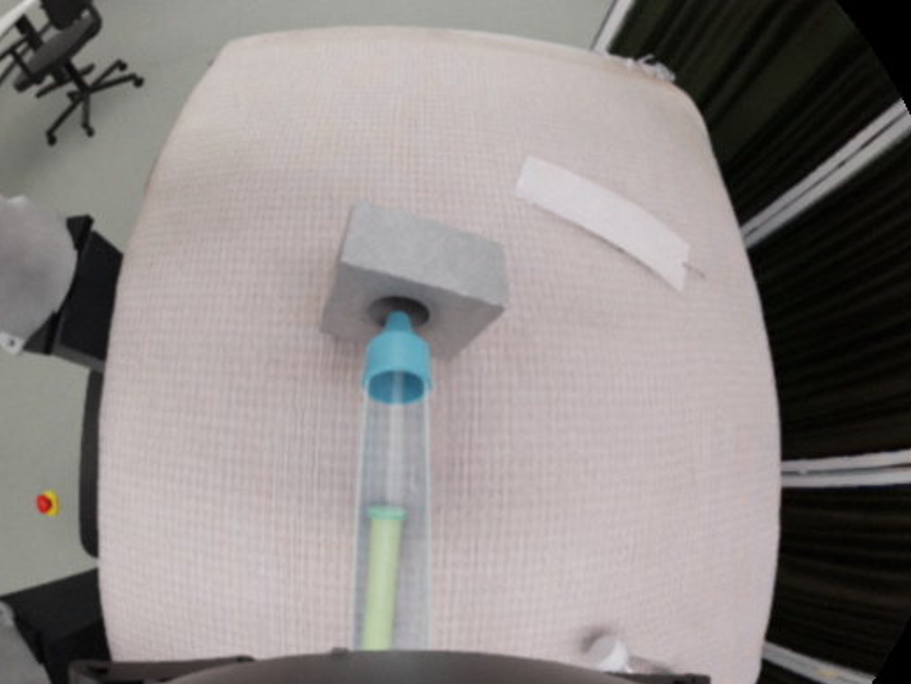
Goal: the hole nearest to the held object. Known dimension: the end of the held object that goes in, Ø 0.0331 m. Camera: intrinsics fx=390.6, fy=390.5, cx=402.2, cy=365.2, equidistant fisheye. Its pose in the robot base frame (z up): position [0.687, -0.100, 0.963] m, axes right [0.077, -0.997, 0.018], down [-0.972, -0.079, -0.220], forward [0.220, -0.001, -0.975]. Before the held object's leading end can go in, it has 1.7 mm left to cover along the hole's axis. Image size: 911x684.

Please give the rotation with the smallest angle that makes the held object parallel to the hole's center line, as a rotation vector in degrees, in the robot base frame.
[-1, -12, -3]
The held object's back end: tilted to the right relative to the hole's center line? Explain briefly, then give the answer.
Leading end at (398, 317)
50 mm back along its center line: (396, 391)
If it were straight, that would be at (390, 400)
The difference has a component of 4.4 px to the right
At about 2.01 px/mm, that's 4.4 / 2.01 = 2.2 mm
Its back end leans asin(2.2 / 50) = 3° that way, so its leading end points to the left
=> yes
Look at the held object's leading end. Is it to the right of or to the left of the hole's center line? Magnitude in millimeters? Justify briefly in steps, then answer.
Leading end at (398, 317), hole at (398, 314)
Gap along the axis ≈ 1.7 mm
Pushed straight in, it lands at (398, 314)
Its miss has a component of 0.4 px to the right
Scale that way ≈ 1.76 px/mm
Offset = 0.4 / 1.76 = 0.2 mm
=> right, 0.2 mm
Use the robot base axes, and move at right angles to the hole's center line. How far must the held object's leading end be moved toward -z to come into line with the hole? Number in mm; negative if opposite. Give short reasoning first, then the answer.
Move to the right ≈ -0.2 mm, along [0.00, -1.00, -0.02]
Move away from the viewer ≈ -0.4 mm, along [-0.21, 0.02, -0.98]
z: -0.2 × -0.02 + -0.4 × -0.98 = 0.4 mm
=> -0.4
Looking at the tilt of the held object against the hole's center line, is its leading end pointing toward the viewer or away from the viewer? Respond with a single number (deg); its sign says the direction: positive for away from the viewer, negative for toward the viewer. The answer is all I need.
12
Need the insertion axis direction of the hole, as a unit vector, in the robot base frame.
[0.98, 0.00, -0.21]
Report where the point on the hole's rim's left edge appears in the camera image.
(367, 311)
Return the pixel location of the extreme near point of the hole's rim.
(399, 296)
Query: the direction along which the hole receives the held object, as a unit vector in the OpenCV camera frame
[0.07, -0.91, 0.42]
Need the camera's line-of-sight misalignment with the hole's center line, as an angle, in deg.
58°
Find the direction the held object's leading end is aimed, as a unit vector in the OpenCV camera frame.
[0.01, -0.80, 0.60]
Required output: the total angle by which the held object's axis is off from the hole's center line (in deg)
12°
